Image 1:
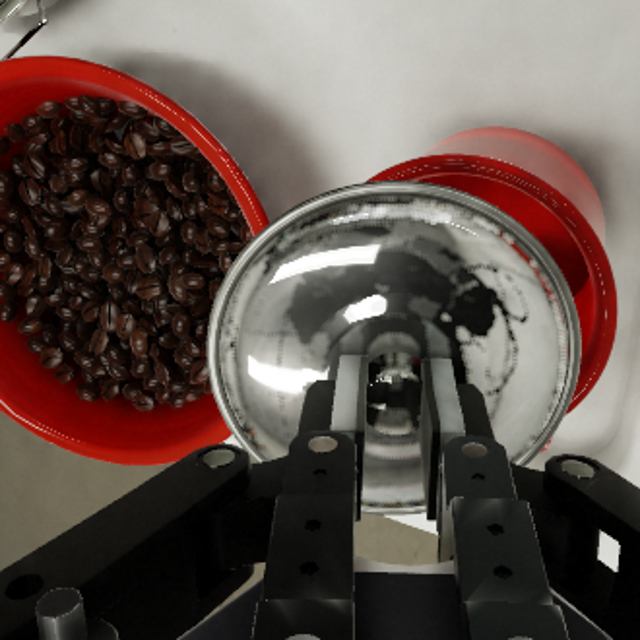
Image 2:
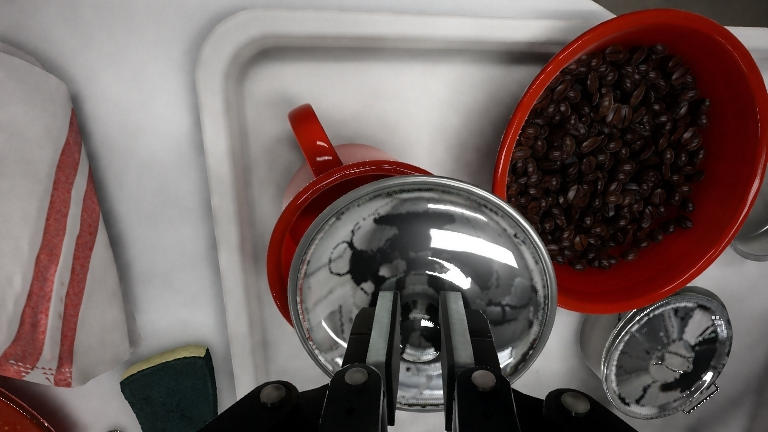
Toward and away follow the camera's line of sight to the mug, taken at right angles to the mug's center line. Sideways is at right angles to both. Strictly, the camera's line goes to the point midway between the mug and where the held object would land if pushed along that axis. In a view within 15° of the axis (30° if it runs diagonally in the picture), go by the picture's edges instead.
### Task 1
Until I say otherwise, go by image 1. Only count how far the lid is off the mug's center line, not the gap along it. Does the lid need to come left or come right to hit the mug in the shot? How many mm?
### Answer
Right, 8.4 mm

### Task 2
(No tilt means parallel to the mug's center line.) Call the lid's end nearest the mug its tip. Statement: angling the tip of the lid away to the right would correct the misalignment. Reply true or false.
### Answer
true

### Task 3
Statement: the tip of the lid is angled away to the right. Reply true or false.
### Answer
false

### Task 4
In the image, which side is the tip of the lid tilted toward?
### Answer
Left
